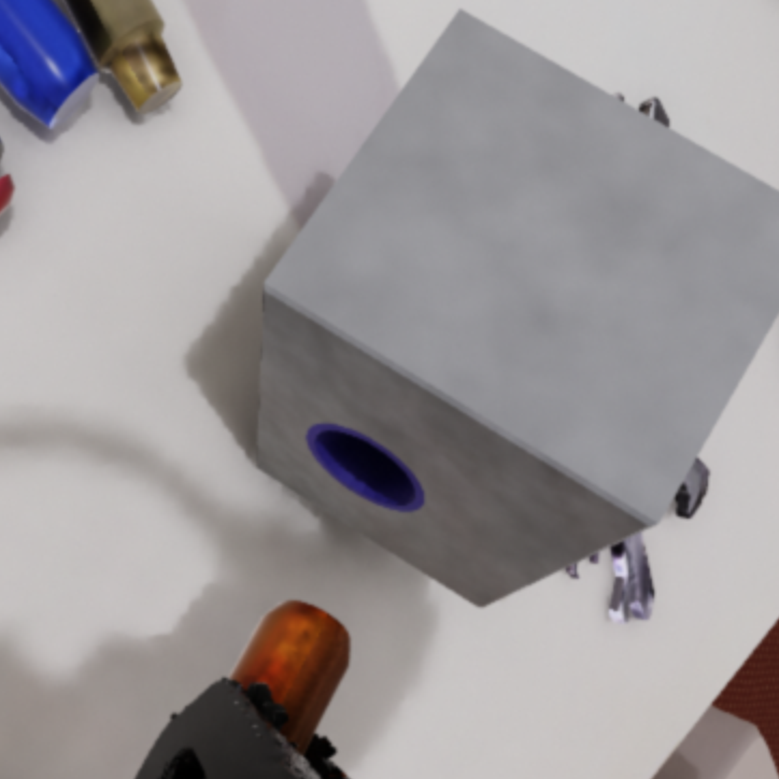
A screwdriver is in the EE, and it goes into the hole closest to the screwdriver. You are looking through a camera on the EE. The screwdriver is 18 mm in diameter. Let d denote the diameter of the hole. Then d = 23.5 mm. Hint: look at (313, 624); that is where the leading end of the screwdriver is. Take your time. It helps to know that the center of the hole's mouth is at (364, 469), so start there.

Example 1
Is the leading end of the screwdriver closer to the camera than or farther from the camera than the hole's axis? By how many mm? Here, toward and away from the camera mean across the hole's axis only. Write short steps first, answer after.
Leading end at (313, 624), hole at (364, 469)
Gap along the axis ≈ 32.7 mm
Pushed straight in, it lands at (408, 476)
Its miss has a component of 17.9 px closer to the camera
Scale that way ≈ 2.1 px/mm
Offset = 17.9 / 2.1 = 8.5 mm
Answer: Closer, 8.5 mm

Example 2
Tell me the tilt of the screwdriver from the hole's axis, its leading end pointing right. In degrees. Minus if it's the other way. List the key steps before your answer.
Leading end at (313, 624)
10 mm back along its center line: (288, 671)
If it were straight, that would be at (283, 671)
The difference has a component of 4.1 px right
At about 5.77 px/mm, that's 4.1 / 5.77 = 0.7 mm
Its tail end leans asin(0.7 / 10) = 4° that way, so its leading end points left
Answer: -4

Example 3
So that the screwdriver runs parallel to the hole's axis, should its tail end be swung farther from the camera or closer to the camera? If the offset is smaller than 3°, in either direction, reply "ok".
Farther

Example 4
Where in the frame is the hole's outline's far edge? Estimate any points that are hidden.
(353, 488)
